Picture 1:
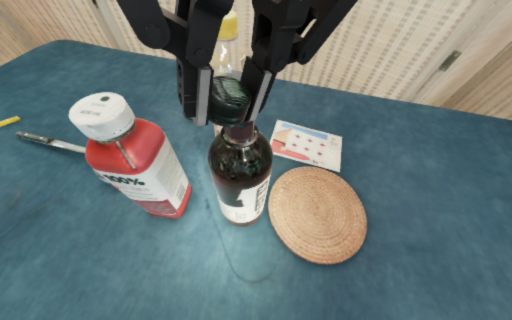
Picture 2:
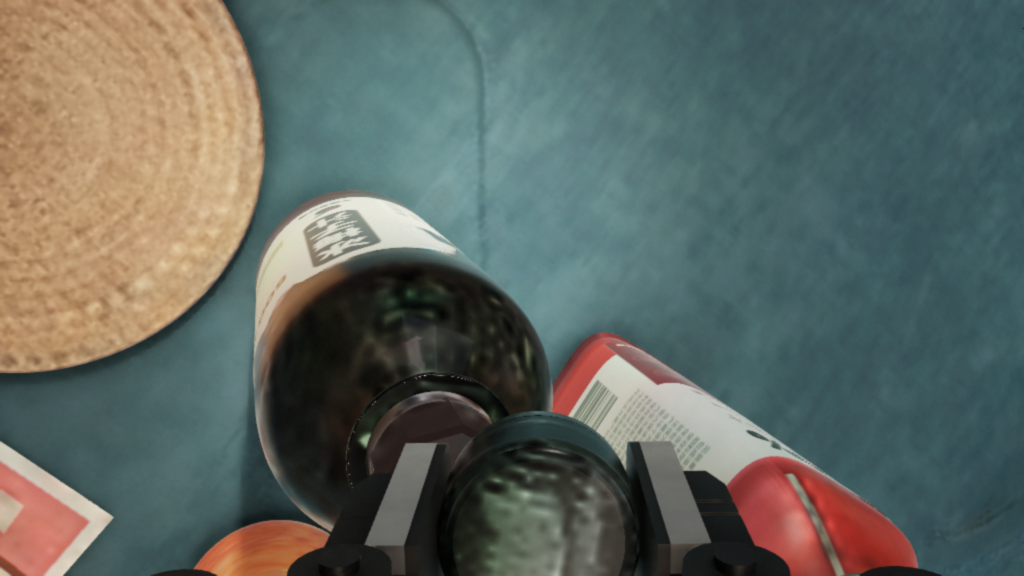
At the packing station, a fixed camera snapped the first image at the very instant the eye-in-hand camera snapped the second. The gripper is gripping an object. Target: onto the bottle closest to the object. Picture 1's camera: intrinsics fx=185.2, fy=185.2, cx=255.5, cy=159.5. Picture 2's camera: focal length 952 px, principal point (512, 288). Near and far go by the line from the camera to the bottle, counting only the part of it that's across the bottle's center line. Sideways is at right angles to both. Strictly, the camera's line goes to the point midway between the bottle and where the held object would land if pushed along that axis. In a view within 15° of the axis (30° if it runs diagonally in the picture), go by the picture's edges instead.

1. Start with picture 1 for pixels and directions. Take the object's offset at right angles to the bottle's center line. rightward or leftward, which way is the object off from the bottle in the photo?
leftward
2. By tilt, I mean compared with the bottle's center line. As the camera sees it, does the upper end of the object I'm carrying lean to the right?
Yes
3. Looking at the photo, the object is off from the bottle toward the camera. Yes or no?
Yes
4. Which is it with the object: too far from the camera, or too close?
Too close to the camera, 6.0 mm.
